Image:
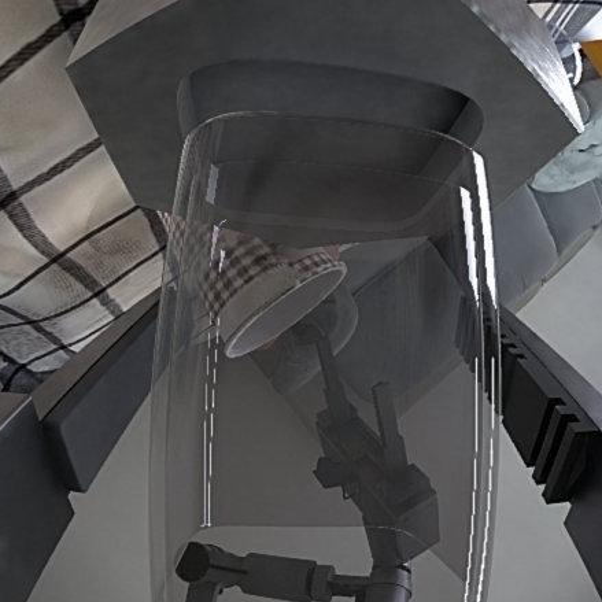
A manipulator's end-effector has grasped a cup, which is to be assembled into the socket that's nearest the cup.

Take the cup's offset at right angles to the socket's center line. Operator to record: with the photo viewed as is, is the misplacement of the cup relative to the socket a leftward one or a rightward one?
Rightward
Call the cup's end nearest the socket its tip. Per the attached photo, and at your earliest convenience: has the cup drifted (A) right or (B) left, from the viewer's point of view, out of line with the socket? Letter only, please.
A
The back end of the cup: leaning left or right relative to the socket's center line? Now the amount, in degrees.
0°
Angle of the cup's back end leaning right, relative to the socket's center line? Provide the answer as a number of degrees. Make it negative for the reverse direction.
0
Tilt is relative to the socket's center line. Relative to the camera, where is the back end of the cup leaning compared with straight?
Away from the camera
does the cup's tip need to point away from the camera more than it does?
yes
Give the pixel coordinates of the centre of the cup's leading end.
(325, 185)
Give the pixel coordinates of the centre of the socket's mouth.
(321, 159)
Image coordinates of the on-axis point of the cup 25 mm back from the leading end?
(322, 291)
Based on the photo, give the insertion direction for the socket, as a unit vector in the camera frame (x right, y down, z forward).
[0.04, -0.99, 0.15]
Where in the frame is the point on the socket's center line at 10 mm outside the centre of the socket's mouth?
(319, 195)
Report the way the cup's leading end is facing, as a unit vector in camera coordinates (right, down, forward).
[0.03, -1.00, 0.09]
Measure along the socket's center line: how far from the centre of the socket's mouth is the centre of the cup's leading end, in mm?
8.0 mm
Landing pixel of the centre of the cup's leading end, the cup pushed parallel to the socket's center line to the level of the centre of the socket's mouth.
(327, 156)
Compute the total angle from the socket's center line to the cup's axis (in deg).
4
